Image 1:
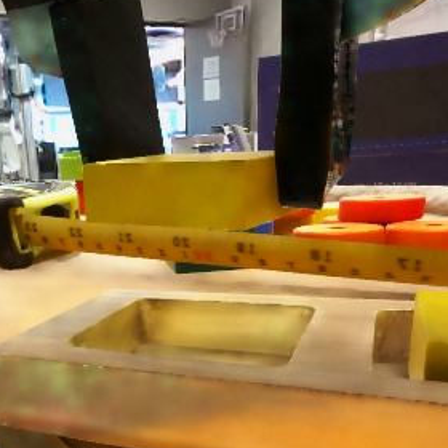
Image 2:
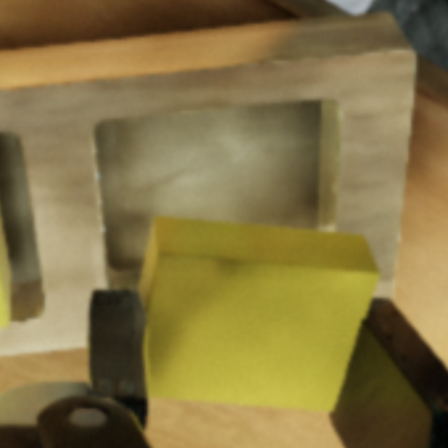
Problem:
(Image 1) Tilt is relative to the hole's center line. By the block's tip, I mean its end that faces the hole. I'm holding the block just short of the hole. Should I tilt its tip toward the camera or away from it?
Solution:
Toward the camera.

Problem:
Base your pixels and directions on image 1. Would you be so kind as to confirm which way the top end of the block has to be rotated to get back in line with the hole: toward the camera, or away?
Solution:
Away

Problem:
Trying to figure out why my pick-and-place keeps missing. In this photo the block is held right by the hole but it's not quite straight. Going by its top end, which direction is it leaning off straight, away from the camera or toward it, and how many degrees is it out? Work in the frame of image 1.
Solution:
Toward the camera, 3°

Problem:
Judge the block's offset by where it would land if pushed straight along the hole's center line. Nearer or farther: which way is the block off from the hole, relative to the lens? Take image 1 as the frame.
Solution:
Farther
